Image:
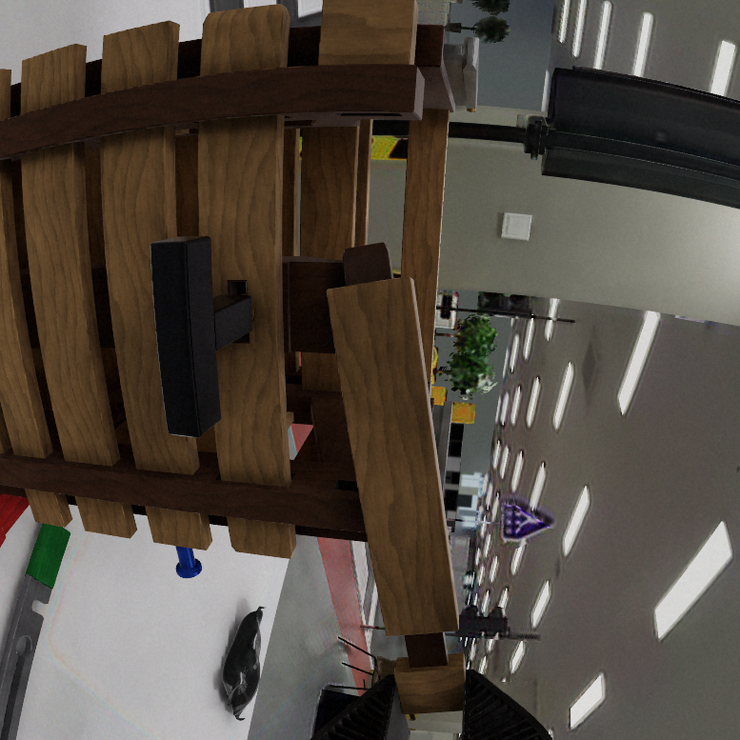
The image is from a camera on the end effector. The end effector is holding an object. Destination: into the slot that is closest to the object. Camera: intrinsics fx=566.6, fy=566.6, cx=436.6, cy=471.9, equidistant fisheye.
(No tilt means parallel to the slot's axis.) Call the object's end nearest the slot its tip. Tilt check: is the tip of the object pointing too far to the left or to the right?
left
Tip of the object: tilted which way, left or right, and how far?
9° to the left
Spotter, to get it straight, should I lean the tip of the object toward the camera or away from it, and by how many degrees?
Toward the camera, 15°
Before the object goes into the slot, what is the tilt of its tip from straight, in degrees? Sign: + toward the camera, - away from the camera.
-15°
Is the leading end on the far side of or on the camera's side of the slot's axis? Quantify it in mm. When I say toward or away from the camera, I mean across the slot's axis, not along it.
Hard to tell from this view: somewhere between 3.0 mm to the camera's side and 7.0 mm to the far side. A closer look or another angle would help.
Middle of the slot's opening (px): (368, 114)
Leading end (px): (365, 245)
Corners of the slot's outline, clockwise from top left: (337, 113), (396, 113), (400, 116), (342, 115)
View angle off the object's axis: 82°
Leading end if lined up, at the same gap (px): (362, 248)
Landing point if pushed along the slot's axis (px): (371, 116)
